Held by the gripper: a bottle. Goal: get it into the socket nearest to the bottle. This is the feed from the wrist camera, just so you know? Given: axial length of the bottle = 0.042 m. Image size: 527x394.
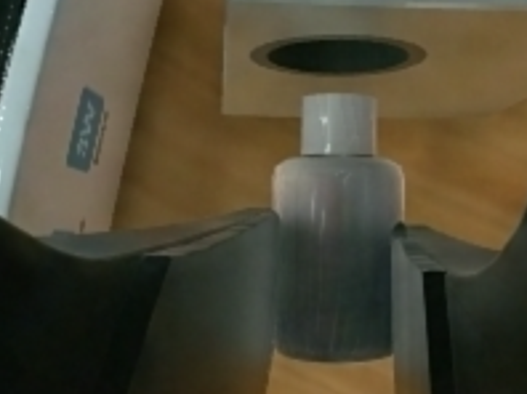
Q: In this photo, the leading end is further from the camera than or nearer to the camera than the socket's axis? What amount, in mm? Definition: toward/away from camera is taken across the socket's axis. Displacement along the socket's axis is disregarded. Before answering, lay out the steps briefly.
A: Leading end at [339, 97], socket at [338, 57]
Gap along the axis ≈ 5.7 mm
Pushed straight in, it lands at [338, 63]
Its miss has a component of 5.9 px further from the camera
Scale that way ≈ 1.48 px/mm
Offset = 5.9 / 1.48 = 4.0 mm
Answer: further, 4.0 mm
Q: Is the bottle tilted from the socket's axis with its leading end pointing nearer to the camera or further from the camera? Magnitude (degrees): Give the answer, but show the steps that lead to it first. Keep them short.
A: If it were straight, the bottle would be seen about 79° from end-on
It's seen about 83° from end-on
Its back end leans 83 - 79 = 4° further from the camera, so its leading end points nearer to the camera
Answer: nearer, 4°
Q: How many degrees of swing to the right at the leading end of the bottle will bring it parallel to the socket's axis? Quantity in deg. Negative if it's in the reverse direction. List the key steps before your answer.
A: Leading end at [339, 97]
30 mm back along its center line: [338, 284]
If it were straight, that would be at [340, 285]
The difference has a component of 2.7 px to the left
At about 6.48 px/mm, that's 2.7 / 6.48 = 0.4 mm
Its back end leans asin(0.4 / 30) = 1° that way, so its leading end points to the right
Answer: -1
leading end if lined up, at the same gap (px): [338, 93]
